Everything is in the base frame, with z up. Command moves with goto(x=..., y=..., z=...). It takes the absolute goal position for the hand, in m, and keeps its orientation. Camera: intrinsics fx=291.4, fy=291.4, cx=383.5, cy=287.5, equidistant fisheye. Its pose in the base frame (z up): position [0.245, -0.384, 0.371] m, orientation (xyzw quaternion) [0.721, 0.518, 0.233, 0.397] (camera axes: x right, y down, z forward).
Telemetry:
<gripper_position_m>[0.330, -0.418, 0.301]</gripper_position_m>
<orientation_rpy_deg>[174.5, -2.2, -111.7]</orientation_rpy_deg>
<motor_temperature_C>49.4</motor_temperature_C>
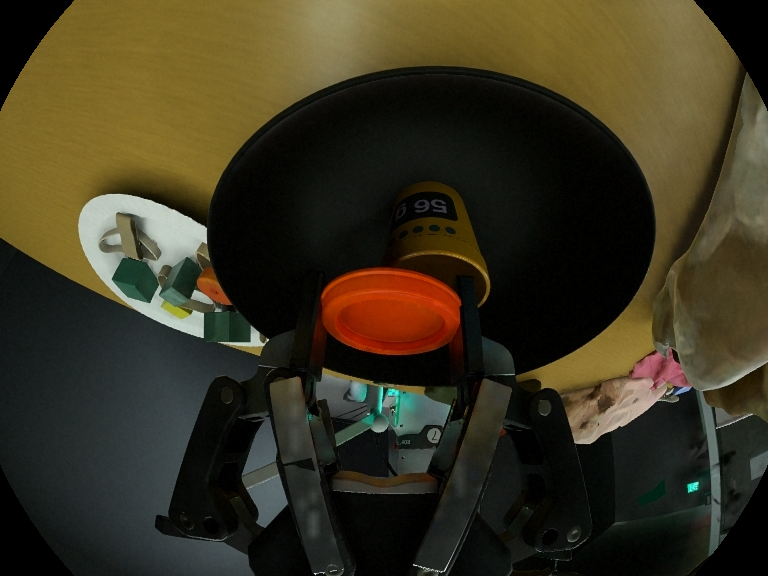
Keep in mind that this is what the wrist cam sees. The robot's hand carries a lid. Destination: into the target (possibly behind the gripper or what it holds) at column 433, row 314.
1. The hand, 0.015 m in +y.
goto(x=0.330, y=-0.403, z=0.301)
